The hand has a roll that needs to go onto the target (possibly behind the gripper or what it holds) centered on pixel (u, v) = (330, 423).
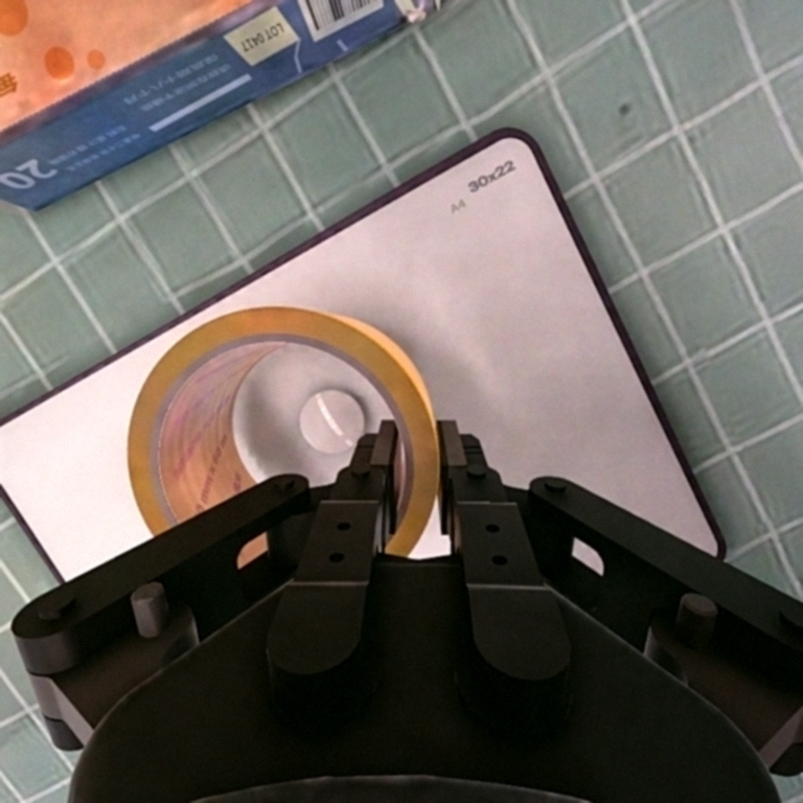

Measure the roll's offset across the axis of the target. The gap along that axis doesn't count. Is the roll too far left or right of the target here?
left

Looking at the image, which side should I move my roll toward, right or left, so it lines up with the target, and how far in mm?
Right, 2.2 mm
